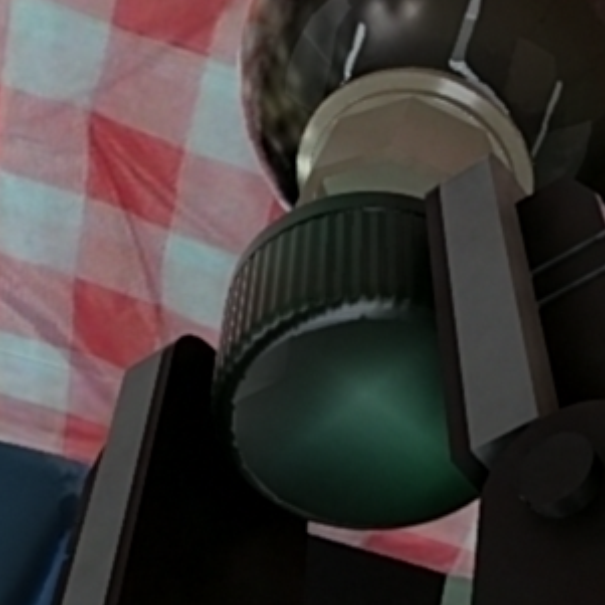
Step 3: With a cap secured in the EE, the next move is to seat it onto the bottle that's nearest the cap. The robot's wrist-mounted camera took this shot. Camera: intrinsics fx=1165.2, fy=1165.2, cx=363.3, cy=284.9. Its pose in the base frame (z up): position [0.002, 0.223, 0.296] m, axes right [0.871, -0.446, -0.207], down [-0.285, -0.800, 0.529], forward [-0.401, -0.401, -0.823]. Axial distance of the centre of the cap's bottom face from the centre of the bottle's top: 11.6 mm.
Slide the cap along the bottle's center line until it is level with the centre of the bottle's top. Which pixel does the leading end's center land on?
(392, 255)
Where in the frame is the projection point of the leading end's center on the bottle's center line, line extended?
(367, 303)
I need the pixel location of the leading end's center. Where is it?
(370, 313)
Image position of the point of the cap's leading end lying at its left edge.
(229, 279)
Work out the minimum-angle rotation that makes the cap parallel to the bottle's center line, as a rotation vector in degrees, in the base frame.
[-8, -9, 0]
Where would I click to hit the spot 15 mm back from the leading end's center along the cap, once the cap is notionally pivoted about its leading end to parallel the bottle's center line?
(338, 402)
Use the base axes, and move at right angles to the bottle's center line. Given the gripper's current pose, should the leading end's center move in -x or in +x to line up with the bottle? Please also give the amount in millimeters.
+x, 0.2 mm
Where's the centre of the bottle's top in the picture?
(389, 246)
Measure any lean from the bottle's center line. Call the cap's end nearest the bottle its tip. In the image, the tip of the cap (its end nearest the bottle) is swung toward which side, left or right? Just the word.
left
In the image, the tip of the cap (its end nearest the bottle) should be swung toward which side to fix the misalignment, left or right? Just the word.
right
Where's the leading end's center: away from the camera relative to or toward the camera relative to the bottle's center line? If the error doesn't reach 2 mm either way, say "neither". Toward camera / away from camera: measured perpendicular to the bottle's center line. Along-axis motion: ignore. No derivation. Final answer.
neither
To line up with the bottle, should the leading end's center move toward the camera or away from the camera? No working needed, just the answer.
toward
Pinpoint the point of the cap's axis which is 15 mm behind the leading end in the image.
(370, 410)
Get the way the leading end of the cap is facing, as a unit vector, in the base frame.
[-0.16, 0.13, -0.98]
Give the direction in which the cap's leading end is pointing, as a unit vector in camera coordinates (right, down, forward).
[0.01, -0.58, 0.82]
